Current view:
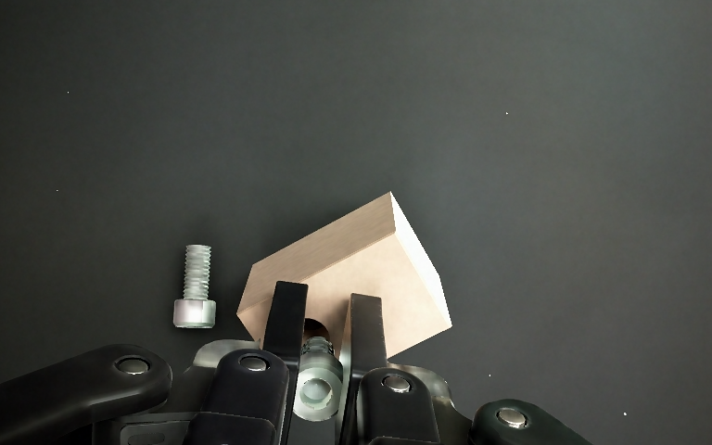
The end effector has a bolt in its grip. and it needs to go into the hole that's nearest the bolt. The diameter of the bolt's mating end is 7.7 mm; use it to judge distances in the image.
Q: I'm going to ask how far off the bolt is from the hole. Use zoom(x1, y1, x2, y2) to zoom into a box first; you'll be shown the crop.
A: zoom(230, 255, 420, 445)
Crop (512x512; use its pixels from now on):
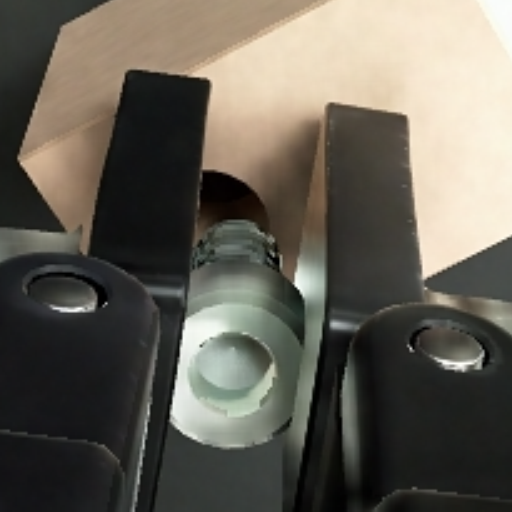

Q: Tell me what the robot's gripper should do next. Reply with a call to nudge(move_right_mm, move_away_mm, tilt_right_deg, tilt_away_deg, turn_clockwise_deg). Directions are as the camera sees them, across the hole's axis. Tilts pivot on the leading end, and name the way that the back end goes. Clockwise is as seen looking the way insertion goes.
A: nudge(-3.0, -1.8, -1, 11, 0)
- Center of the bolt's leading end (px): (236,262)
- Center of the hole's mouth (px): (205,227)
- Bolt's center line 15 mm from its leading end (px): (234,325)
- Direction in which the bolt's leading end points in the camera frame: [-0.04, -0.16, 0.99]
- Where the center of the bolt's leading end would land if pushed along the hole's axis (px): (237,249)
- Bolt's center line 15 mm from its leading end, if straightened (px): (227,357)
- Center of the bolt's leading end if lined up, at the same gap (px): (204,240)
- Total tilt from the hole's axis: 11°
